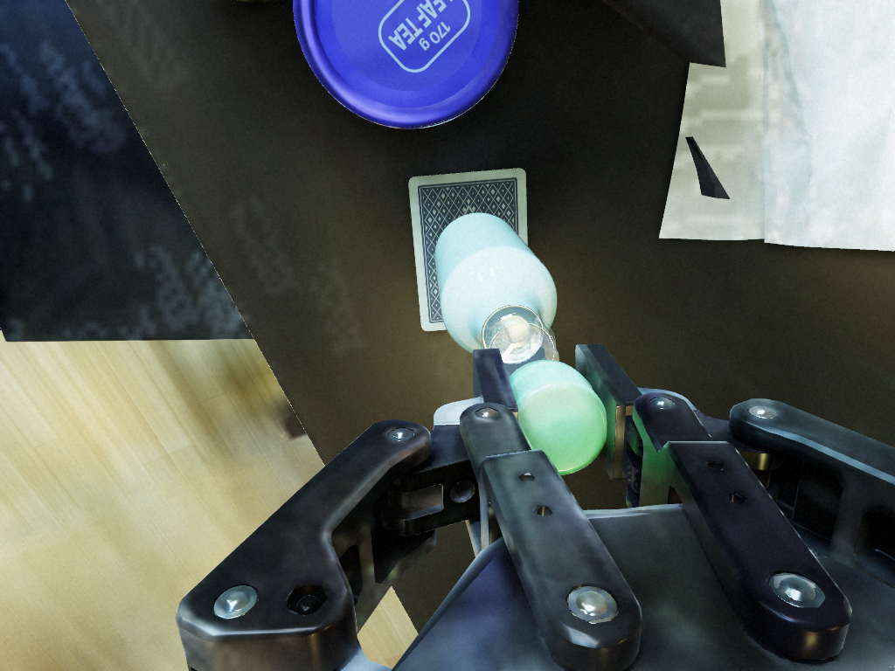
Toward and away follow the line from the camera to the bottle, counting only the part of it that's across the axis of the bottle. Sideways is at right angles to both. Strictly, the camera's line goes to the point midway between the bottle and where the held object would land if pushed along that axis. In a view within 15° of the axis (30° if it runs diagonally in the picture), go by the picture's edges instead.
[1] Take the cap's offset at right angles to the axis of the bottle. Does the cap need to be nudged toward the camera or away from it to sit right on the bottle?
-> Toward it
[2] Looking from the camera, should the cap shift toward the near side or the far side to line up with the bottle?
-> Near side
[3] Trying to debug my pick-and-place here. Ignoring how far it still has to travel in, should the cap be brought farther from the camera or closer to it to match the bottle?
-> Closer
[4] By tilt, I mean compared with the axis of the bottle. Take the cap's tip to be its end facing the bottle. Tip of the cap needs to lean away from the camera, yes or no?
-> No
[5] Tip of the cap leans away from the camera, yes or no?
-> Yes
